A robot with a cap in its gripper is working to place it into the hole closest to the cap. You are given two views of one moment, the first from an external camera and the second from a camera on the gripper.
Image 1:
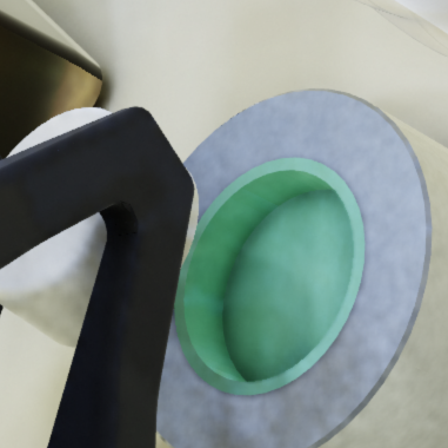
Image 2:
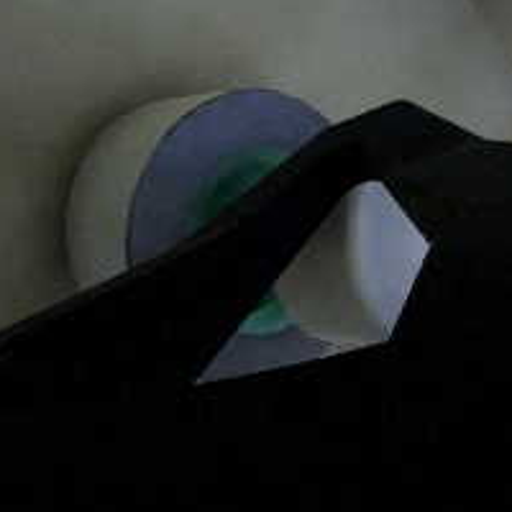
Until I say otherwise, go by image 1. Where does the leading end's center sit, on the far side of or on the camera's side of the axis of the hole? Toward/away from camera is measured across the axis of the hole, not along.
Far side
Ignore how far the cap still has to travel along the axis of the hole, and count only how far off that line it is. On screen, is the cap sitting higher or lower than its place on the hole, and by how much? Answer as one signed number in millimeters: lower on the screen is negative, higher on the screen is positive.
-5.6 mm
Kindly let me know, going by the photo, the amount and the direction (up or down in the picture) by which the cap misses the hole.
Down, 5.6 mm
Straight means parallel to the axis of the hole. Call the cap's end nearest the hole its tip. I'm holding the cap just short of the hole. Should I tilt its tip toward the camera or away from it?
Away from the camera.
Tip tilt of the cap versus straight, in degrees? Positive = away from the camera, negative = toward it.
-5°
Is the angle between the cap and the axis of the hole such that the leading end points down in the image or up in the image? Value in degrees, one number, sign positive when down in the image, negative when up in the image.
10
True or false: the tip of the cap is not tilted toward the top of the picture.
True
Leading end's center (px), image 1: [116, 250]
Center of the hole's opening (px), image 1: [266, 274]
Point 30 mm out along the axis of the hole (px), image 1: [126, 211]
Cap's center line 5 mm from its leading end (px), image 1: [92, 233]
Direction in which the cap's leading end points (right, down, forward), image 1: [0.60, 0.49, 0.63]
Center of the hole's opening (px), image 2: [267, 241]
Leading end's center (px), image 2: [333, 245]
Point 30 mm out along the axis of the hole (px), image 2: [383, 258]
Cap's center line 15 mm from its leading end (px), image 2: [415, 238]
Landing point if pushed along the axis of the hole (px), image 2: [239, 231]
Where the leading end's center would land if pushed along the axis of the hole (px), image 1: [233, 301]
